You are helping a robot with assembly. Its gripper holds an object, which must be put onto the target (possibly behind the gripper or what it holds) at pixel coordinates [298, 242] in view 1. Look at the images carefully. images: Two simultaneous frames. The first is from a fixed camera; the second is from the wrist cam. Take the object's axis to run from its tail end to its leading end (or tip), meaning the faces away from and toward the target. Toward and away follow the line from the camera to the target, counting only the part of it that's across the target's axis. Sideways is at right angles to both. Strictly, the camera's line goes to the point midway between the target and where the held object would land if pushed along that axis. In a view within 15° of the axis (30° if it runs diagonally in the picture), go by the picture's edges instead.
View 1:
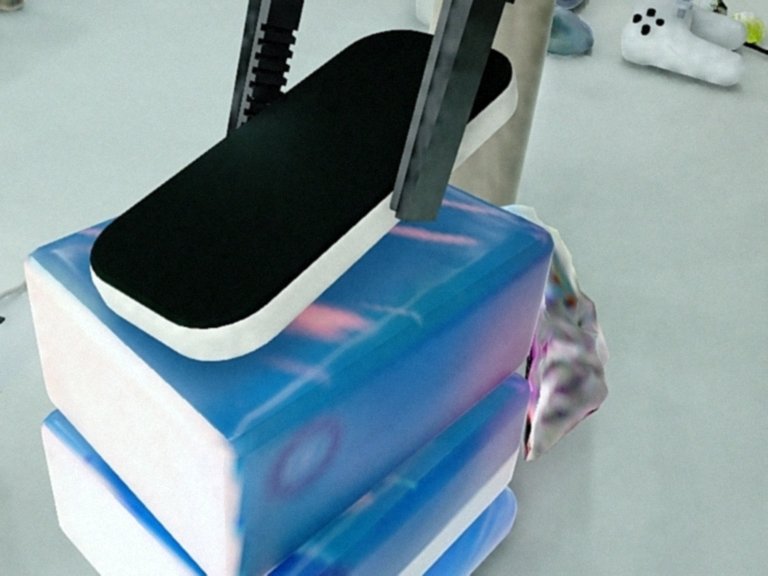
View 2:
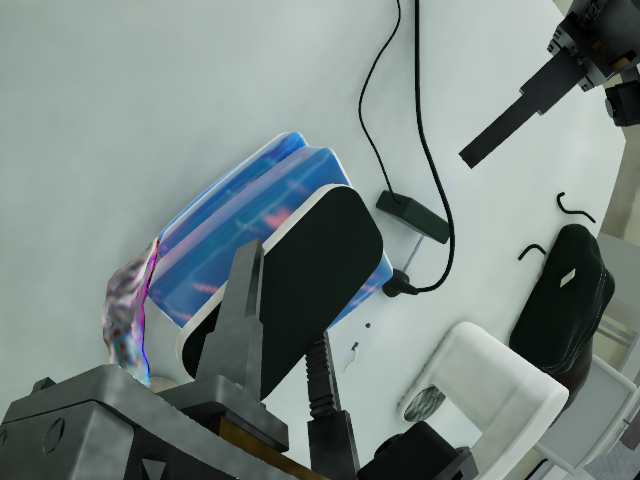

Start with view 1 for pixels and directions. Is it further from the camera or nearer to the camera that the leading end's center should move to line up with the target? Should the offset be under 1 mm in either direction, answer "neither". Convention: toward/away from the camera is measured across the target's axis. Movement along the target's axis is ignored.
Further

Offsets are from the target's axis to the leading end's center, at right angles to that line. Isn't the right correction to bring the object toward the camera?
No

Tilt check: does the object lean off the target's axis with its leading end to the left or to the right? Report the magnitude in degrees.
16° right

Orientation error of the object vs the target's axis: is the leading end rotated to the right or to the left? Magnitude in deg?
16° right

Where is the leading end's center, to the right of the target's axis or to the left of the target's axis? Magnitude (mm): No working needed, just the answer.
6.5 mm right

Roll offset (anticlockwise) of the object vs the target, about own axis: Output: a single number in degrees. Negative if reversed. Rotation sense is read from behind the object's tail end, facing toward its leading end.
0

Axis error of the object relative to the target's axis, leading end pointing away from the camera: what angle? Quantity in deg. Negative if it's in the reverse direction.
9

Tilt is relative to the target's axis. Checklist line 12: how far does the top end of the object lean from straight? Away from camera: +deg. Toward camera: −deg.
-9°
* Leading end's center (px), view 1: x=324, y=189
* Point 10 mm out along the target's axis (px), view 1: x=299, y=213
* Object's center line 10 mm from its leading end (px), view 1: x=315, y=160
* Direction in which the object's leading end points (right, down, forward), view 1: [0.18, 0.71, 0.68]
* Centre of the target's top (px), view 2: x=285, y=284
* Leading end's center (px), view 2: x=284, y=291
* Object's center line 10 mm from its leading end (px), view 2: x=294, y=297
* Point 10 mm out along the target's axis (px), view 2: x=289, y=291
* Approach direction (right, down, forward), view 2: [-0.33, -0.28, 0.90]
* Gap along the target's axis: 20.2 mm
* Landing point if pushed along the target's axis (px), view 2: x=276, y=276
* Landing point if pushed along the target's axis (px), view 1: x=320, y=251
